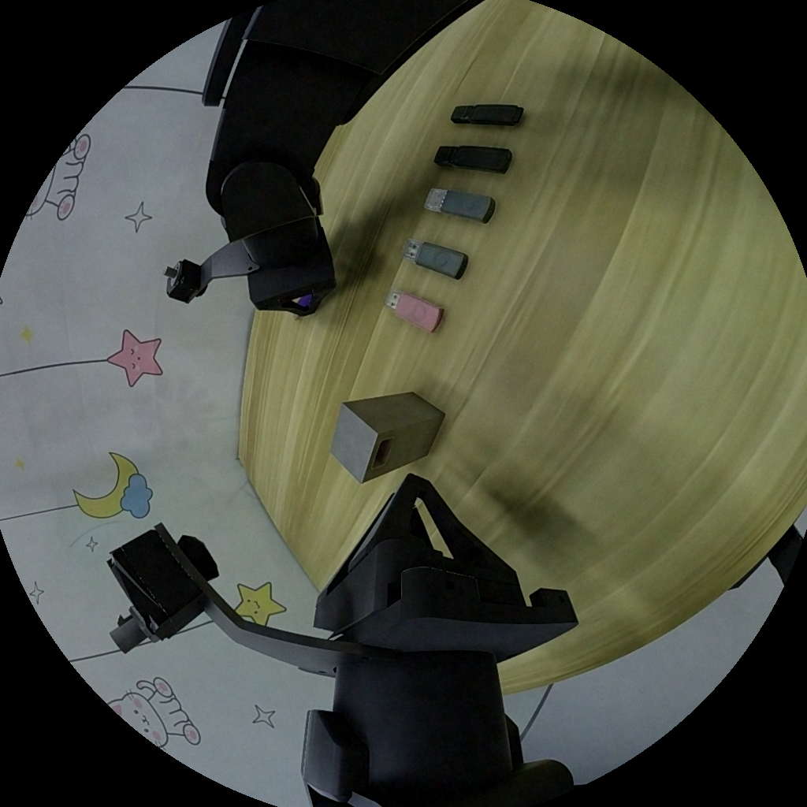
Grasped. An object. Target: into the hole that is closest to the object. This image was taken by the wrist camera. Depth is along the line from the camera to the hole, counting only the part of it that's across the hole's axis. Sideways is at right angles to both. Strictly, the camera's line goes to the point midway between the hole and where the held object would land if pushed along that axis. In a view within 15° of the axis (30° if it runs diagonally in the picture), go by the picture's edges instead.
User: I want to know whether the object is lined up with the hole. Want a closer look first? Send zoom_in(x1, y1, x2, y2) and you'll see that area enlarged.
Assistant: zoom_in(340, 400, 440, 500)
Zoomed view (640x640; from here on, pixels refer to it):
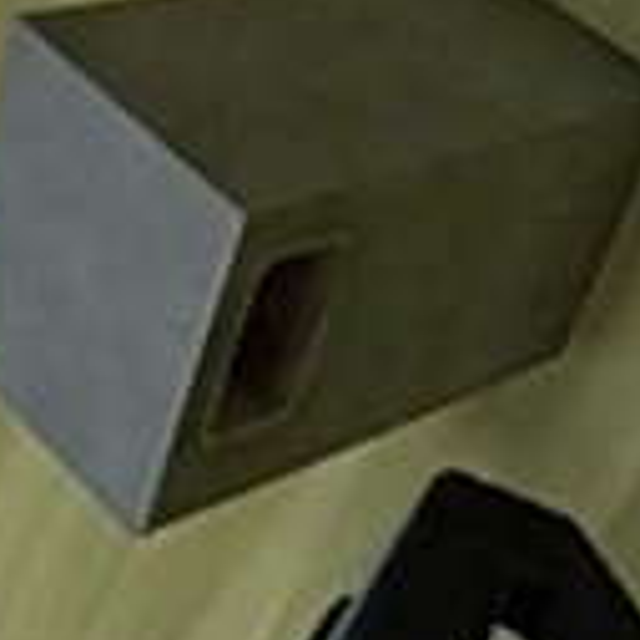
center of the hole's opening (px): (277, 341)
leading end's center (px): (407, 522)
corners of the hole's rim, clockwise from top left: (263, 264), (353, 236), (289, 409), (203, 443)
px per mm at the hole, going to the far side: 5.3
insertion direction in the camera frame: [-0.70, -0.50, 0.52]
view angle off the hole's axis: 61.9 degrees
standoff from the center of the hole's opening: 16.0 mm
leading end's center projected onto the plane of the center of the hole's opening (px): (291, 418)

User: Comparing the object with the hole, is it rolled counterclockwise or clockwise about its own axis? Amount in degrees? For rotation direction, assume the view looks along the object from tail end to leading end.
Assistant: 7.1 degrees clockwise

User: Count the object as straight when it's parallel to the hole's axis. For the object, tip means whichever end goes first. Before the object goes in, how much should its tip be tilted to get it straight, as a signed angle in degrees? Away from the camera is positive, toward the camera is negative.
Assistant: +8.2°

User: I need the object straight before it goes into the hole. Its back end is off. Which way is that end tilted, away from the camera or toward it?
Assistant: Away from the camera.

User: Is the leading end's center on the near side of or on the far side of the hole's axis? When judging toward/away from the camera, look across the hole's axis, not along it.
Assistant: far side

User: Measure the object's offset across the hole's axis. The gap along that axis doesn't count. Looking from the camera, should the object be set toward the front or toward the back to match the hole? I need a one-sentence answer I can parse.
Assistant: It should be set toward the front.

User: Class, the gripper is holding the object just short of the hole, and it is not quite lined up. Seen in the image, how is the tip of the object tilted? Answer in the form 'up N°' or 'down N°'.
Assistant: up 4.7°

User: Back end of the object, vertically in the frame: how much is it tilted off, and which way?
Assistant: 4.7°, down
